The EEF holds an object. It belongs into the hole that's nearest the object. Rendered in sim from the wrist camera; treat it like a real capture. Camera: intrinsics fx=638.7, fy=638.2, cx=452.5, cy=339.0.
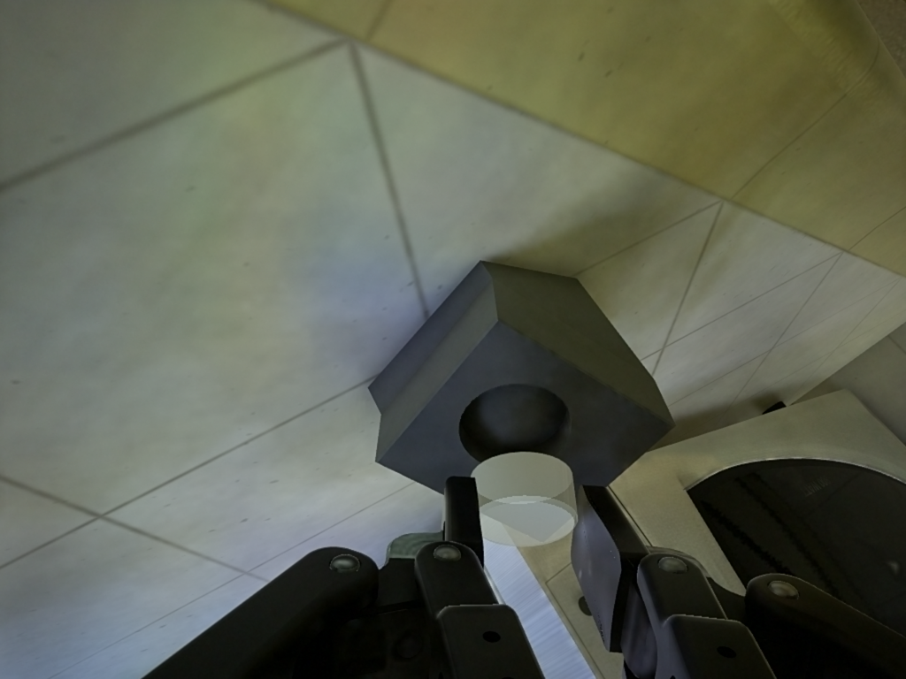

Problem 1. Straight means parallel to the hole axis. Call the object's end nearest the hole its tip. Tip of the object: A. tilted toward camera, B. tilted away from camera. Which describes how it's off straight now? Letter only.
A
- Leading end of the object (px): x=521, y=479
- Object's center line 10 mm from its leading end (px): x=523, y=514
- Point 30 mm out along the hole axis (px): x=527, y=515
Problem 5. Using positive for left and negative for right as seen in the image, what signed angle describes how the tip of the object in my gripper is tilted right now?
-4°
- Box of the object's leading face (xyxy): [470, 452, 572, 503]
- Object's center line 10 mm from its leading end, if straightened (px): x=525, y=508
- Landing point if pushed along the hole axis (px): x=518, y=459
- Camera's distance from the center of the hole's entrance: 17.2 cm
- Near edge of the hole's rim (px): x=508, y=383
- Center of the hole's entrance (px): x=515, y=428
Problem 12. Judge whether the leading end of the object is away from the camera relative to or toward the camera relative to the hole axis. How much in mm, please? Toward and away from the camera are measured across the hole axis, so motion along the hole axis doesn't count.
Away, 11 mm
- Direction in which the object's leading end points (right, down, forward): [0.01, -0.74, 0.67]
